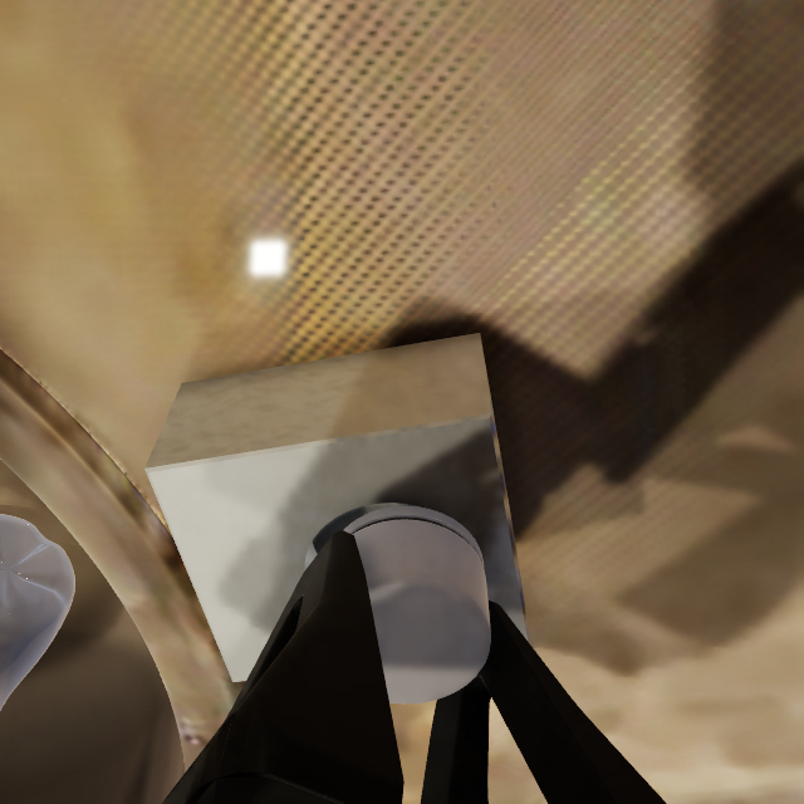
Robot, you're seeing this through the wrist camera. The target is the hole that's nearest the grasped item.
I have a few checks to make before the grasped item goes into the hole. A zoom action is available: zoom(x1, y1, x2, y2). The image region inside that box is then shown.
zoom(200, 370, 590, 760)
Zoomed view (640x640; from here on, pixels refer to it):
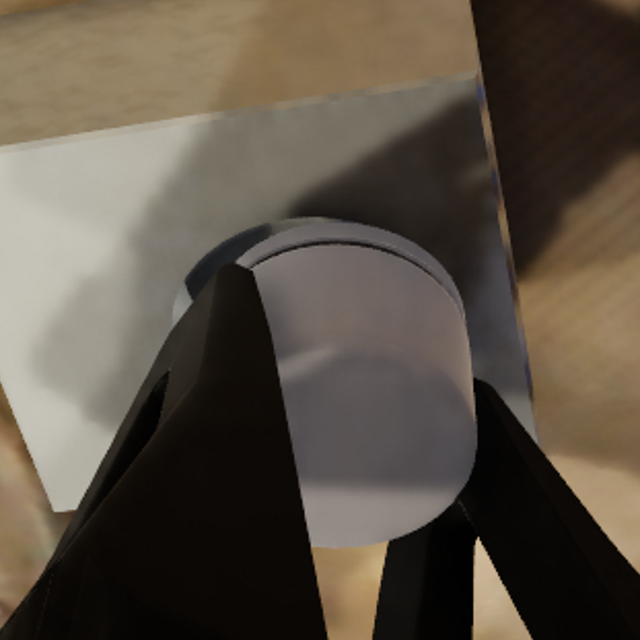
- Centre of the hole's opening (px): [314, 332]
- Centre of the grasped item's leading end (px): [337, 323]
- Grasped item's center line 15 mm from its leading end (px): [335, 412]
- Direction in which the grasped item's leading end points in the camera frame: [0.02, -0.51, 0.86]
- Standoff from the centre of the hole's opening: 0.002 m
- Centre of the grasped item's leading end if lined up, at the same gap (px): [314, 346]
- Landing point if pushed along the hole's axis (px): [337, 310]
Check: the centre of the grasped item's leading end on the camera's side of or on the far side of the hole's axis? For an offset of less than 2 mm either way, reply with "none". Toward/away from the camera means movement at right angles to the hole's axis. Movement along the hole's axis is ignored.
Camera's side
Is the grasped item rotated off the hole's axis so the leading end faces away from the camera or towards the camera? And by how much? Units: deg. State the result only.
1° away
